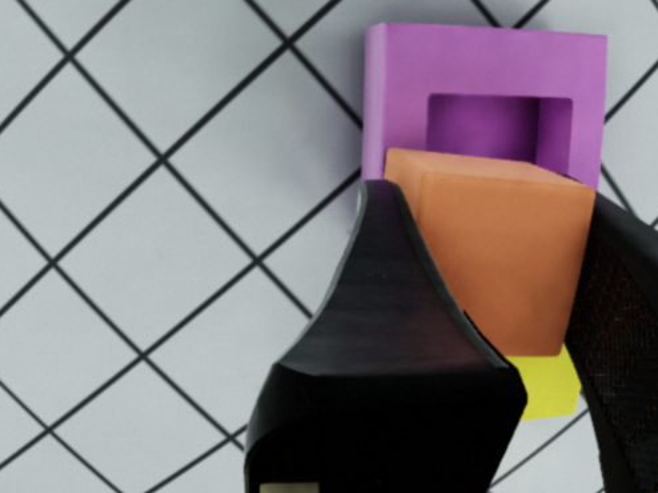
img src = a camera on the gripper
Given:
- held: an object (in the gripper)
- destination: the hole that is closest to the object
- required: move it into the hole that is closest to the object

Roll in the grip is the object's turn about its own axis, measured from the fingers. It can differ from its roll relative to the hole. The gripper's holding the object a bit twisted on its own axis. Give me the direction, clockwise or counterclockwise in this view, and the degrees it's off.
Clockwise, 6°
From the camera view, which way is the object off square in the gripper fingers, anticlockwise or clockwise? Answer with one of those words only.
clockwise
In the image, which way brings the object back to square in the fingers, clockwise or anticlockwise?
anticlockwise
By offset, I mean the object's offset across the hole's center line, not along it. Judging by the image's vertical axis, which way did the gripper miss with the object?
Down
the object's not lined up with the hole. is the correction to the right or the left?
to the right
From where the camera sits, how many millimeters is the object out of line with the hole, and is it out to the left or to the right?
11.5 mm, to the left
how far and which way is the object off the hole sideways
11.5 mm left
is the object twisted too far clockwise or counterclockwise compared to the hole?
clockwise
